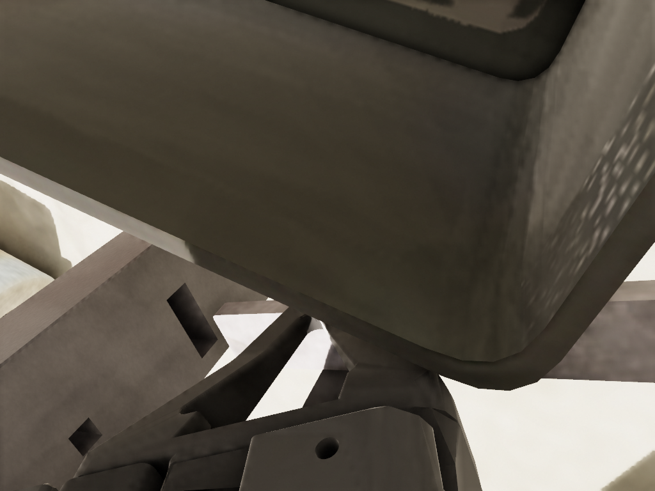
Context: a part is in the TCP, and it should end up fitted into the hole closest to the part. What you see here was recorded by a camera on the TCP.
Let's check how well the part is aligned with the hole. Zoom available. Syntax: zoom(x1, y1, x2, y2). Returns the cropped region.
zoom(150, 200, 370, 420)
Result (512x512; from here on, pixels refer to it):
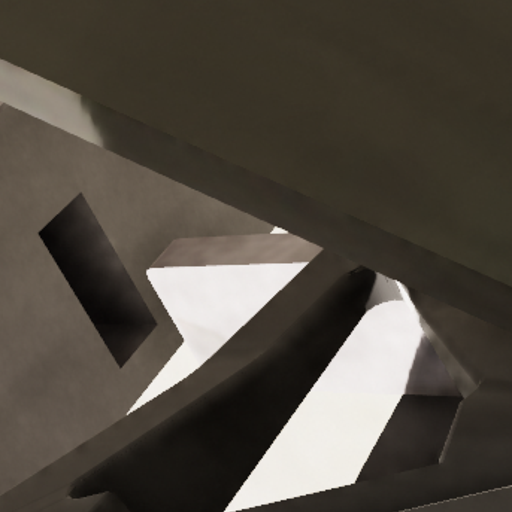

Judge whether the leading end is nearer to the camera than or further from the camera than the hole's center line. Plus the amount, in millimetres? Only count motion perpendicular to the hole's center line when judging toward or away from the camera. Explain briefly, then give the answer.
Leading end at (191, 314), hole at (100, 281)
Gap along the axis ≈ 17.2 mm
Pushed straight in, it lands at (111, 315)
Its miss has a component of 11.1 px further from the camera
Scale that way ≈ 4.65 px/mm
Offset = 11.1 / 4.65 = 2.4 mm
Answer: Further, 2.4 mm

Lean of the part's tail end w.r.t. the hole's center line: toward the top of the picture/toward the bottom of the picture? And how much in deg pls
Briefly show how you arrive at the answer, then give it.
Leading end at (191, 314)
30 mm back along its center line: (349, 313)
If it were straight, that would be at (351, 311)
The difference has a component of 1.3 px toward the bottom of the picture
At about 7.2 px/mm, that's 1.3 / 7.2 = 0.2 mm
Its tail end leans asin(0.2 / 30) = 0° that way
Answer: 0 degrees

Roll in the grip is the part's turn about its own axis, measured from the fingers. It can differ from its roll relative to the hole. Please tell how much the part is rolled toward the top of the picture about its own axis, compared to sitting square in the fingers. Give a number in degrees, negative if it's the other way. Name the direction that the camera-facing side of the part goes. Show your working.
Across its leading end, its midline runs from (156, 254) to (223, 371)
Square in the fingers, that would run from (156, 253) to (223, 371)
So it's rolled about 0°
Answer: 0

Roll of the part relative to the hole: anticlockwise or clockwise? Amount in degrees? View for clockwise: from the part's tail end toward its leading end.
Anticlockwise, 1 degree
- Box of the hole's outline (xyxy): [37, 191, 157, 369]
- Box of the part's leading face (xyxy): [142, 239, 235, 386]
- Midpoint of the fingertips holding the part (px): (427, 302)
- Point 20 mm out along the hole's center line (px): (194, 277)
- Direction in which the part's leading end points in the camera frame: [-0.85, 0.10, 0.52]
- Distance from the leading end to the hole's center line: 6.0 mm
